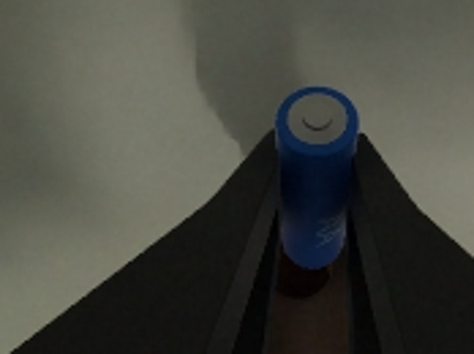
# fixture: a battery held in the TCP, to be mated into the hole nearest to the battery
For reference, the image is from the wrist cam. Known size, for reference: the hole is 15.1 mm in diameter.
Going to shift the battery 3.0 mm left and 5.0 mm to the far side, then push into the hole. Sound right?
No. That move goes the wrong way. Move the battery 3.0 mm left and 5.0 mm to the near side. Then slide it straight in.
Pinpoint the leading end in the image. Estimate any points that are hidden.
(313, 238)
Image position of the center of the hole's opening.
(299, 263)
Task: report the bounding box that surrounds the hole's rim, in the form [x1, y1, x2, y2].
[265, 230, 332, 298]
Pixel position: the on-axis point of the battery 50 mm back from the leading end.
(317, 115)
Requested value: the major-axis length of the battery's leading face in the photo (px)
62 px
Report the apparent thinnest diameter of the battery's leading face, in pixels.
61 px
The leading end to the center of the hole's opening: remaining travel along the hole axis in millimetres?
1.6 mm
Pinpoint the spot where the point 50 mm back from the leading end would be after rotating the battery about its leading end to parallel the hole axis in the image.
(320, 113)
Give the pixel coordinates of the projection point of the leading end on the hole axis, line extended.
(299, 260)
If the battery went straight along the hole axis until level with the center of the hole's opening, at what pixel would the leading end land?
(312, 241)
